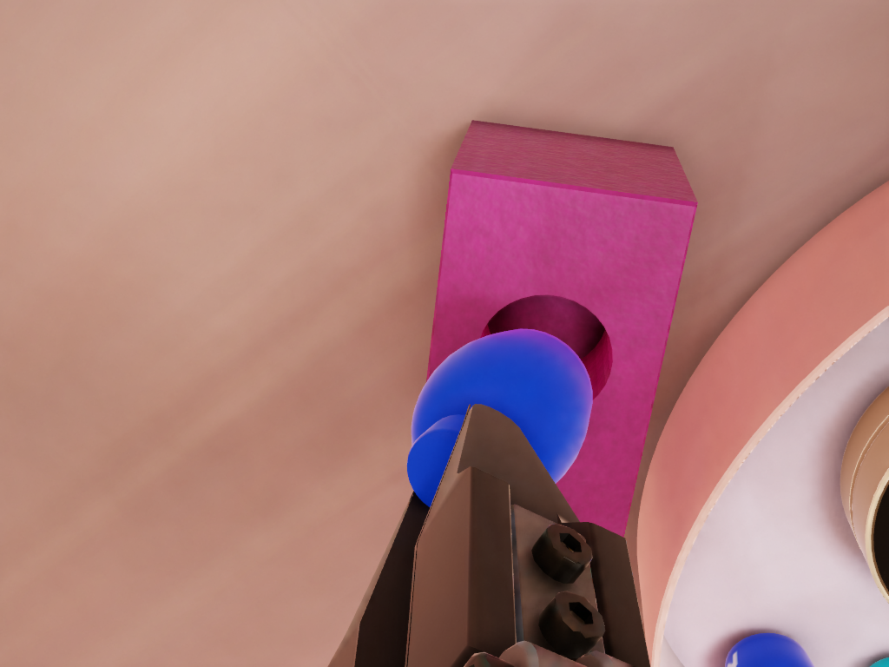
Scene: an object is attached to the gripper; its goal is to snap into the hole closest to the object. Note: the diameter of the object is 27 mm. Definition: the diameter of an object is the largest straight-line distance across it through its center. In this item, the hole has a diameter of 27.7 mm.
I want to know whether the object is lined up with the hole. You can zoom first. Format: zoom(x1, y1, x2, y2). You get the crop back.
zoom(400, 110, 770, 480)
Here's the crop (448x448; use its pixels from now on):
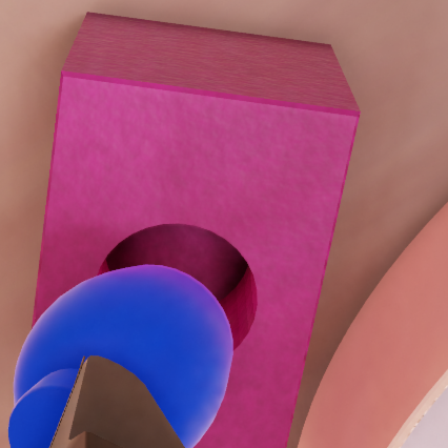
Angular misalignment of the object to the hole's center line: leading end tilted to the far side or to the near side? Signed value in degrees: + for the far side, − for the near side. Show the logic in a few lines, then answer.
Leading end at (157, 338)
10 mm back along its center line: (137, 359)
If it were straight, that would be at (155, 370)
The difference has a component of 8.1 px to the near side
At about 6.33 px/mm, that's 8.1 / 6.33 = 1.3 mm
Its back end leans asin(1.3 / 10) = 7° that way, so its leading end points to the far side
So: 7
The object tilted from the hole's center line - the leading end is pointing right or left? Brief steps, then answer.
Leading end at (157, 338)
10 mm back along its center line: (137, 359)
If it were straight, that would be at (155, 370)
The difference has a component of 18.9 px left
At about 7.15 px/mm, that's 18.9 / 7.15 = 2.6 mm
Its back end leans asin(2.6 / 10) = 15° that way, so its leading end points right
So: Right
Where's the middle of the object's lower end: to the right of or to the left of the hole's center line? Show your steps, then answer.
Leading end at (157, 338), hole at (174, 299)
Gap along the axis ≈ 27.3 mm
Pushed straight in, it lands at (163, 267)
Its miss has a component of 13.4 px left
Scale that way ≈ 5.93 px/mm
Offset = 13.4 / 5.93 = 2.3 mm
So: Left
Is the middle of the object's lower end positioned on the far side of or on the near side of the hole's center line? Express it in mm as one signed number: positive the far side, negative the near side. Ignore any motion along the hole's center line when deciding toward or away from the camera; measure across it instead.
-5.9
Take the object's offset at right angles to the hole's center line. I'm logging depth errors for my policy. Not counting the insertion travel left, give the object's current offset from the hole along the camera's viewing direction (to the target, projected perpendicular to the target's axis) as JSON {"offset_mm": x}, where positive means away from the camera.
{"offset_mm": -5.9}
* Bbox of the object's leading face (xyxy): [84, 262, 235, 413]
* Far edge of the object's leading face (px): (150, 411)
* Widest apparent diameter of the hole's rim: 164 px
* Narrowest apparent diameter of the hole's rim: 148 px
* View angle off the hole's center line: 24°
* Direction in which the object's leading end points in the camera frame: [0.37, -0.24, 0.90]
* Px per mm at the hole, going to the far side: 5.3
